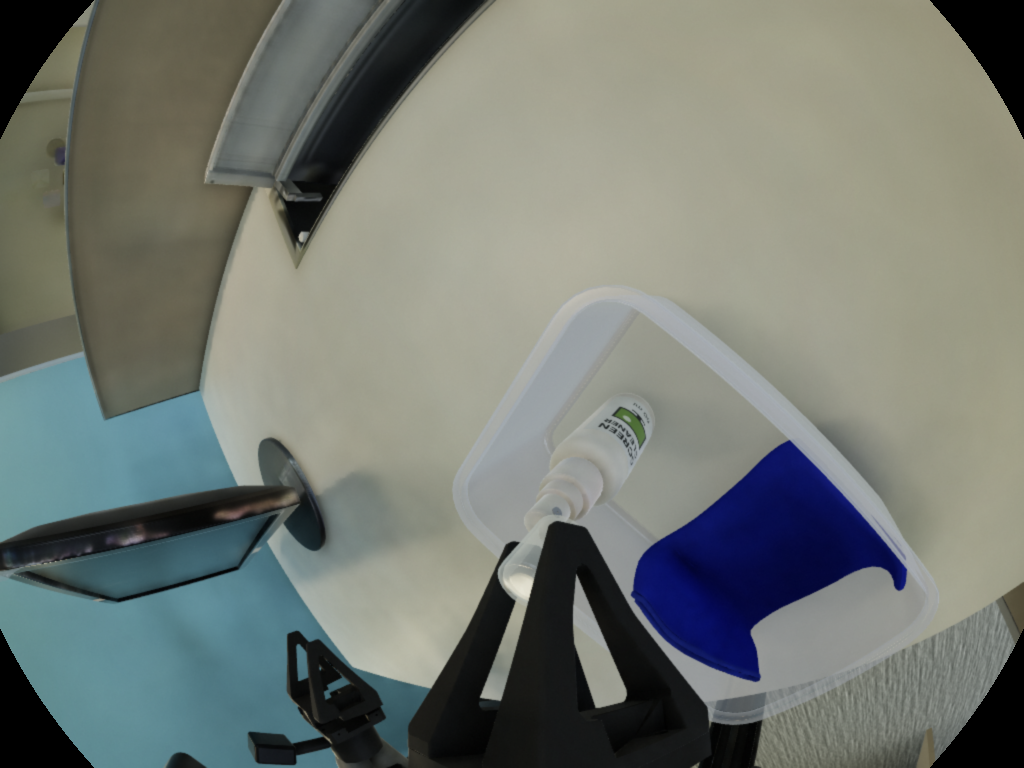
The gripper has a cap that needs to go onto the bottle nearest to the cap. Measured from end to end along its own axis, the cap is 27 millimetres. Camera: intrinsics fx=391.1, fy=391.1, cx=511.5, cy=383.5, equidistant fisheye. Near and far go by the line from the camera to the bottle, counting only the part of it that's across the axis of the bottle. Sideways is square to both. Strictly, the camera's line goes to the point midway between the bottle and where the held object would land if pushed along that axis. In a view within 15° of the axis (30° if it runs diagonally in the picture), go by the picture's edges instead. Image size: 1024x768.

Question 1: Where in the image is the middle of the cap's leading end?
[563, 538]
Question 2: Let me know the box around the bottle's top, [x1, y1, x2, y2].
[522, 510, 555, 541]
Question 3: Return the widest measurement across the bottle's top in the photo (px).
36 px
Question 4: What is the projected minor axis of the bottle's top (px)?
26 px
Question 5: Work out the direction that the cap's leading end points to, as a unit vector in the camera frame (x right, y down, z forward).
[0.53, -0.30, 0.79]
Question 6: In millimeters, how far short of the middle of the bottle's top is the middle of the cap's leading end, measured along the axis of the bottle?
2 mm
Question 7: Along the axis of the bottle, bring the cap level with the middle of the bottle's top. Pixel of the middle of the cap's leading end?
[566, 534]
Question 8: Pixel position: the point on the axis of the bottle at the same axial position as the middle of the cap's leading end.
[535, 529]
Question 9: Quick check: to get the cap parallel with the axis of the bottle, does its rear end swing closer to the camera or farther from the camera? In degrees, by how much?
Closer, 4°
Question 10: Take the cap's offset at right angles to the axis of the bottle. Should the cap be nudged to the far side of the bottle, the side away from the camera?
Yes
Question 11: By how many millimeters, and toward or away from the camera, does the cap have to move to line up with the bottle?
5 mm away from the camera.
